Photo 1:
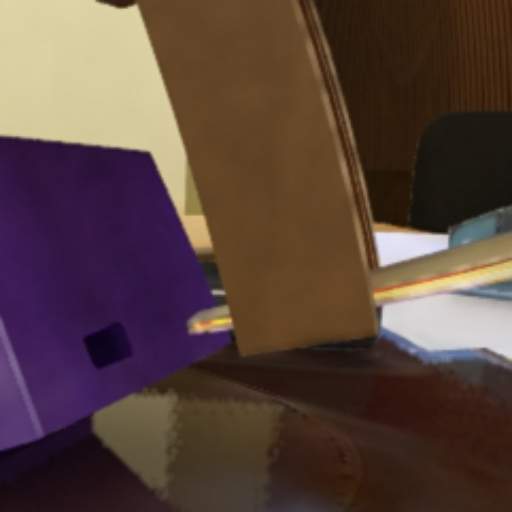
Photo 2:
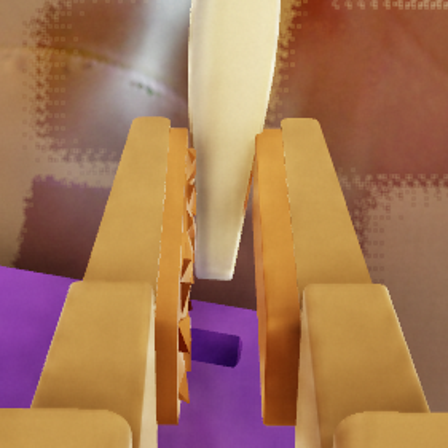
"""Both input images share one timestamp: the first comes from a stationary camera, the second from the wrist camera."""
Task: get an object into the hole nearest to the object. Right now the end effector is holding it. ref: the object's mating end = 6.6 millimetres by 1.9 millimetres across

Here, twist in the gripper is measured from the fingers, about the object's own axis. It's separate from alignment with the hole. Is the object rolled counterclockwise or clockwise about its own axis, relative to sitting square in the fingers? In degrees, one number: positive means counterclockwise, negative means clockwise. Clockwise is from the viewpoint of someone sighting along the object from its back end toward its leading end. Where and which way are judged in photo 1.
0
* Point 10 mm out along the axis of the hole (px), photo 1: [173, 317]
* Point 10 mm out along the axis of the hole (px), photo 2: [208, 298]

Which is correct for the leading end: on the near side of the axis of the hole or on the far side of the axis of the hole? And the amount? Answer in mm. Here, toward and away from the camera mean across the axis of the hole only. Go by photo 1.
Near side, 0.3 mm
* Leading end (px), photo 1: [194, 322]
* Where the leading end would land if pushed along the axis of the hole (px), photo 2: [208, 336]
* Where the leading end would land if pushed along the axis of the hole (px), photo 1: [112, 357]
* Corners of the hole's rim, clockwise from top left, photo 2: [171, 324], [244, 336], [238, 368], [164, 355]
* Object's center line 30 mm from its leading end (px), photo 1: [452, 268]

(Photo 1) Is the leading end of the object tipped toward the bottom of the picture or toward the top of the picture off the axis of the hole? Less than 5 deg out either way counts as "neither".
Up

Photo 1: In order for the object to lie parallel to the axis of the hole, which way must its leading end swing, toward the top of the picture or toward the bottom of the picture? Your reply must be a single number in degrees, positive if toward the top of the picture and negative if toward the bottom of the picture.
-12

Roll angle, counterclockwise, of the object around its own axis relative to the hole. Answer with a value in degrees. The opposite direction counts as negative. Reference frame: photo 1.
9

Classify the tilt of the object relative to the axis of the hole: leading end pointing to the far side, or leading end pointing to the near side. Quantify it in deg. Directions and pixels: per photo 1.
Near side, 1 deg

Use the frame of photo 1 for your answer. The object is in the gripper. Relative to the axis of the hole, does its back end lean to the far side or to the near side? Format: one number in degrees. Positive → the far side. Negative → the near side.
1
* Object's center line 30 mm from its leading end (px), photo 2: [231, 62]
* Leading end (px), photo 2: [213, 275]
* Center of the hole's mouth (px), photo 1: [109, 344]
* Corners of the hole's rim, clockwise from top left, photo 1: [80, 333], [121, 320], [134, 355], [95, 371]

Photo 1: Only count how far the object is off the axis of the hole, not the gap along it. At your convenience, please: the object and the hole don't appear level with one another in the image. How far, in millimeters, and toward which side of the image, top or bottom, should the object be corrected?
Toward the top, 1.6 mm

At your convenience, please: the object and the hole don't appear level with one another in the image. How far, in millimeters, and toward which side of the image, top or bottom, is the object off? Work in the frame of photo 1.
Toward the bottom, 1.6 mm
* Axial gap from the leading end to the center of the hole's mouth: 12.5 mm
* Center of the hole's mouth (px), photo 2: [204, 346]

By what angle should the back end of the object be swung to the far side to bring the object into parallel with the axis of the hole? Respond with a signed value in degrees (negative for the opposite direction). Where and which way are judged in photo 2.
-12
